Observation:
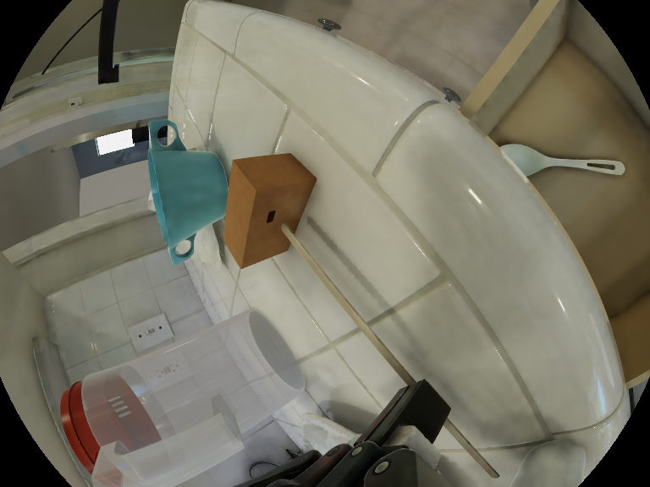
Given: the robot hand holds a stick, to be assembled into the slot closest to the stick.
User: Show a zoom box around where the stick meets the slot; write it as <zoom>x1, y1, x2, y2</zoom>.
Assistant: <zoom>240, 180, 340, 280</zoom>
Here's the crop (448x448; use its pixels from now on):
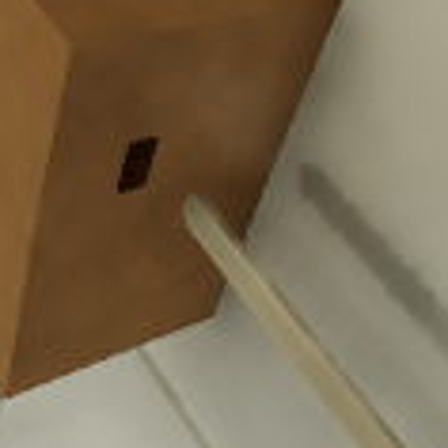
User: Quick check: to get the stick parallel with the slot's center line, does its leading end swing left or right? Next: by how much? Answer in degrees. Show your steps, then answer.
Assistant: Leading end at [189, 202]
30 mm back along its center line: [343, 399]
If it were straight, that would be at [346, 399]
The difference has a component of 2.1 px left
At about 9.61 px/mm, that's 2.1 / 9.61 = 0.2 mm
Its rear end leans asin(0.2 / 30) = 0° that way
Final answer: 0 degrees
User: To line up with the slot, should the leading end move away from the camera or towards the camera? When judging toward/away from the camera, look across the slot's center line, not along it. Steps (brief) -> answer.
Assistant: Leading end at [189, 202], slot at [137, 165]
Gap along the axis ≈ 3.2 mm
Pushed straight in, it lands at [174, 183]
Its miss has a component of 37.3 px away from the camera
Scale that way ≈ 4.69 px/mm
Offset = 37.3 / 4.69 = 8.0 mm
Final answer: Towards
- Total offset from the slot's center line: 8.2 mm
